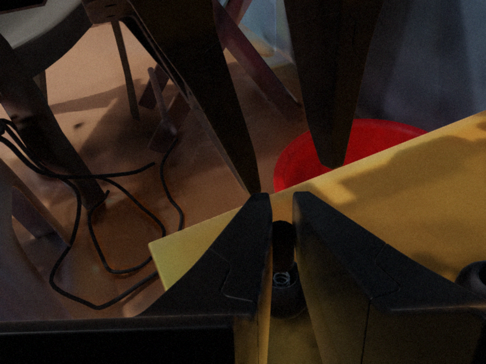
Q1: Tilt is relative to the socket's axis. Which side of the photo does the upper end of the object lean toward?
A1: The right.

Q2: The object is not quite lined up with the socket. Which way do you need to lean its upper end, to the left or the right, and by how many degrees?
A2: To the left, 4°

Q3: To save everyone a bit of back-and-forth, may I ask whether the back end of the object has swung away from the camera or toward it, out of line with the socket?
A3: Away

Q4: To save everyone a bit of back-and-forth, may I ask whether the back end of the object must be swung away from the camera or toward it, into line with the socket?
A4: Toward

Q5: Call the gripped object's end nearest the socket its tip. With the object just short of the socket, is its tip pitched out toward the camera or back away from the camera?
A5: Out toward the camera
